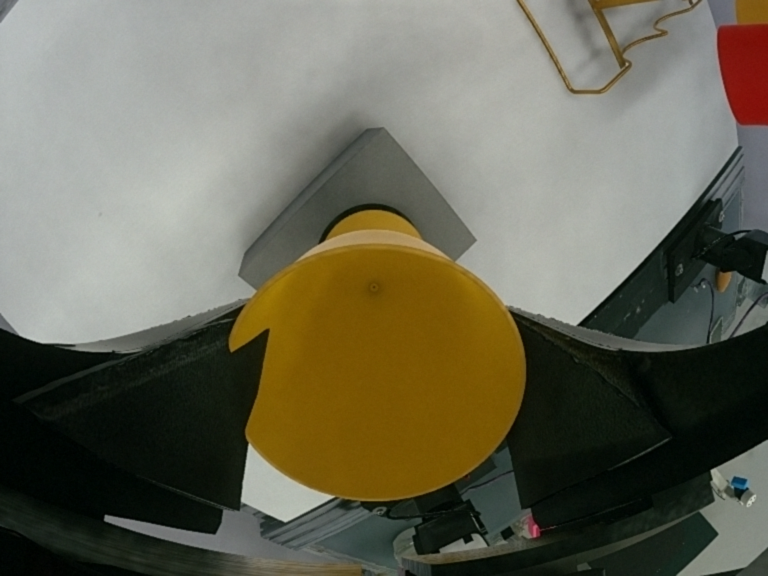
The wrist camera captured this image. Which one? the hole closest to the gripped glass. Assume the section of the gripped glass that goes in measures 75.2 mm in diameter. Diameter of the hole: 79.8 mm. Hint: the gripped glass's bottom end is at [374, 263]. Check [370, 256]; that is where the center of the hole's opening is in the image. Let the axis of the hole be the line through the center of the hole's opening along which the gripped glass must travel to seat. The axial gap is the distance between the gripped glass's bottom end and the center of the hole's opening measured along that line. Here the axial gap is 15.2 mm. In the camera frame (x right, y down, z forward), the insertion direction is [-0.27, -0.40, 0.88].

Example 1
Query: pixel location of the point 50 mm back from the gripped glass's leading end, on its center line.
[374, 282]
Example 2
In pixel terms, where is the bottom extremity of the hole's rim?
[371, 305]
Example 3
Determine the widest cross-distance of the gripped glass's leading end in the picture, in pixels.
107 px
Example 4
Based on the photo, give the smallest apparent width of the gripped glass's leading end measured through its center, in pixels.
104 px
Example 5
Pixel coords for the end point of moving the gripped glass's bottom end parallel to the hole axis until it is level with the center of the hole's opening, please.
[369, 256]
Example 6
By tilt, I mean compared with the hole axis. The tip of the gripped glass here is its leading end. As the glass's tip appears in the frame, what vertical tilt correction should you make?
Tip tilted up
